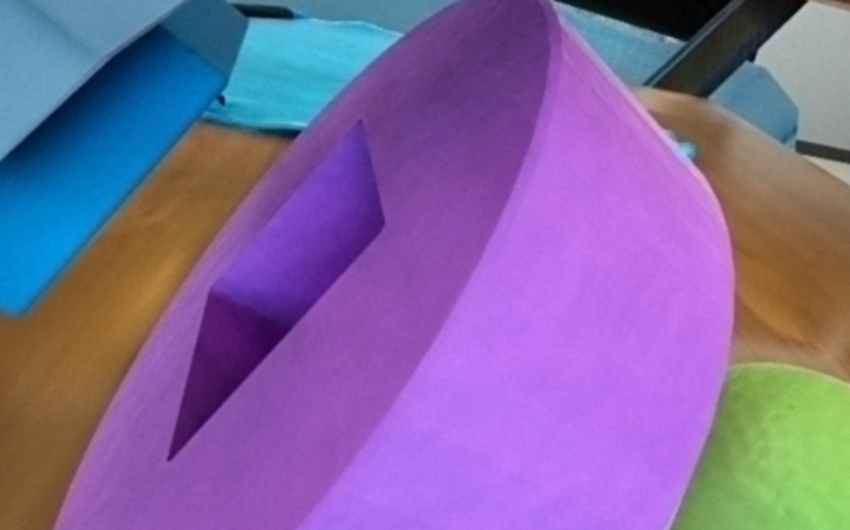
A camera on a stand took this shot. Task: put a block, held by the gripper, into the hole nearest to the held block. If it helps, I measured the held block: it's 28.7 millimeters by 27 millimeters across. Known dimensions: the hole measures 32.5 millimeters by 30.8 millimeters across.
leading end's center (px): (154, 147)
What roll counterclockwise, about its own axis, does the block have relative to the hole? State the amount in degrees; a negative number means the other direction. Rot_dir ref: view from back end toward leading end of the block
1
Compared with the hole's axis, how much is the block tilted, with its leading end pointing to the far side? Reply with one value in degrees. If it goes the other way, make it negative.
1
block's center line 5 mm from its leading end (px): (101, 113)
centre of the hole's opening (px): (279, 263)
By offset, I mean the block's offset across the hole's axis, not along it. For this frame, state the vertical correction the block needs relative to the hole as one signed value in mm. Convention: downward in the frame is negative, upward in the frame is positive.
-3.6 mm
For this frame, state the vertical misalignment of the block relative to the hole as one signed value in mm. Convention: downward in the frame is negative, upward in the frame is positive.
+3.6 mm
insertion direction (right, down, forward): [0.64, 0.53, 0.56]
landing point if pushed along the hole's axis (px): (297, 235)
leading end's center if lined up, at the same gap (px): (131, 177)
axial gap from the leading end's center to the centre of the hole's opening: 0.0158 m
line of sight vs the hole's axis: 75 deg
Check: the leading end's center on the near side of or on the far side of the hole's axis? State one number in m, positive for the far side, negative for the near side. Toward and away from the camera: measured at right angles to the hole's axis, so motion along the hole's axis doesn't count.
0.0008
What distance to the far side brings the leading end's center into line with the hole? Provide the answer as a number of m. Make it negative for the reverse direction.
-0.0008
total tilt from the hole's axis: 1 deg
